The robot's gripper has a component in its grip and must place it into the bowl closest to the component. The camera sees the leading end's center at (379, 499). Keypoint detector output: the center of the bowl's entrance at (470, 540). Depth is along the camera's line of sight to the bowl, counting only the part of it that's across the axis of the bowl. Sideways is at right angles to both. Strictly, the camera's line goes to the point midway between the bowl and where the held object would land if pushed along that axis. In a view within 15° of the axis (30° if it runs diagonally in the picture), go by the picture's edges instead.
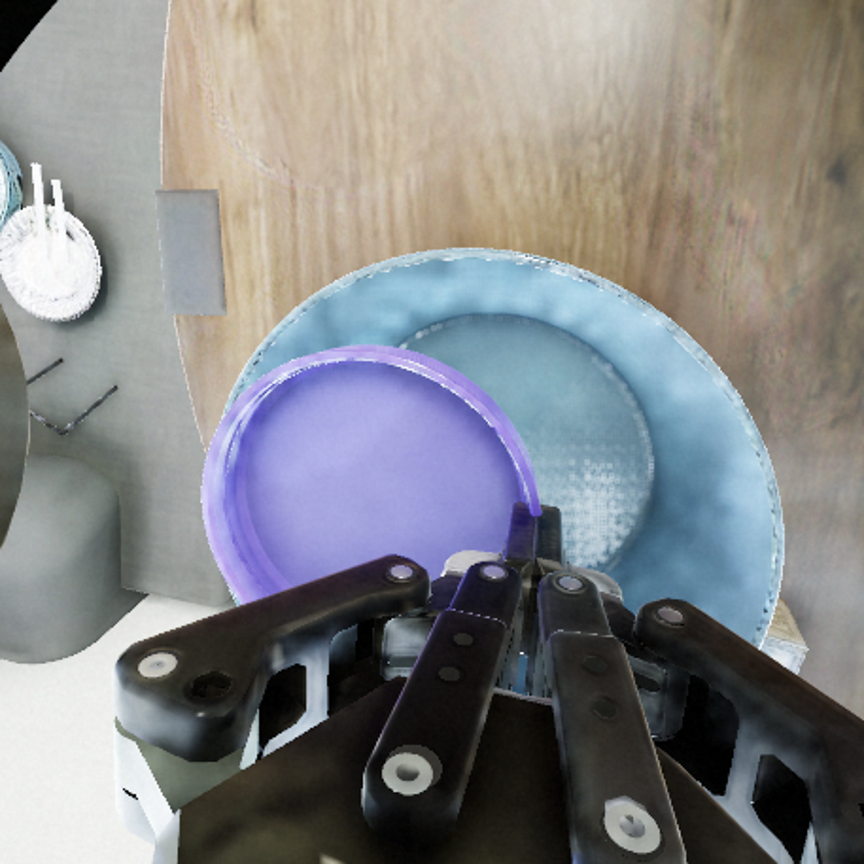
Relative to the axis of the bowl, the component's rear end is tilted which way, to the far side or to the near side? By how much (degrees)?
0°
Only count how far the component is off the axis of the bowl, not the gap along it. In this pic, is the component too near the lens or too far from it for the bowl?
Too near
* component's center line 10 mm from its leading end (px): (369, 514)
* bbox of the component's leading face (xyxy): [234, 344, 539, 640]
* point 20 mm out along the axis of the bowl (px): (459, 575)
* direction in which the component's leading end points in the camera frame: [0.21, -0.21, 0.96]
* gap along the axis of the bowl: 12 mm
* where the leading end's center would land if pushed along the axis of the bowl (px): (390, 483)
